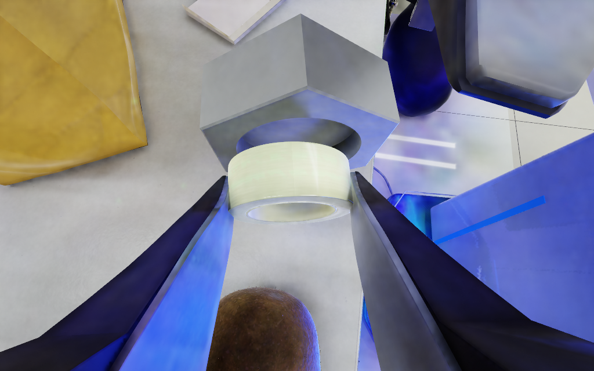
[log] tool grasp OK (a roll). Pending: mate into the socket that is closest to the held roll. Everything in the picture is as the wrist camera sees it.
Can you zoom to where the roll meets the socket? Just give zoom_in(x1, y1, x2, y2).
zoom_in(150, 30, 410, 290)
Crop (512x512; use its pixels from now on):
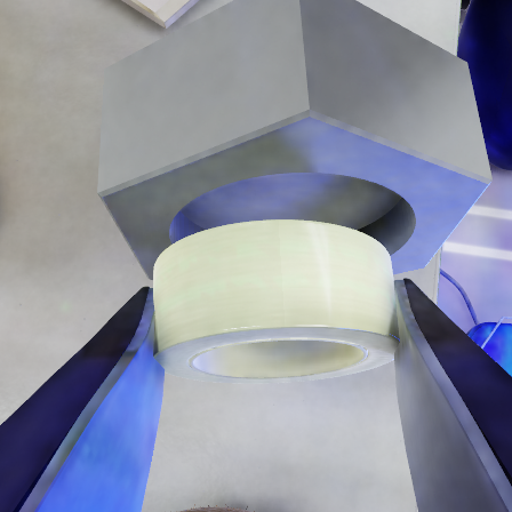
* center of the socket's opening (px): [293, 239]
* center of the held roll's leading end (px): [274, 273]
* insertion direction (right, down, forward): [-0.06, -0.95, 0.31]
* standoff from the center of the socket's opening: 9.3 mm
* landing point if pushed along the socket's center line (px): [271, 230]

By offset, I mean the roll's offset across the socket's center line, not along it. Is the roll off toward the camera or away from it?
toward

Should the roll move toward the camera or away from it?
away

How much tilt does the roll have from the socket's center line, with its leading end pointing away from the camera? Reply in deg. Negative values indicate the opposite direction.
1

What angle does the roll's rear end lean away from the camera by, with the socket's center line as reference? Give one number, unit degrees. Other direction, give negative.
-1
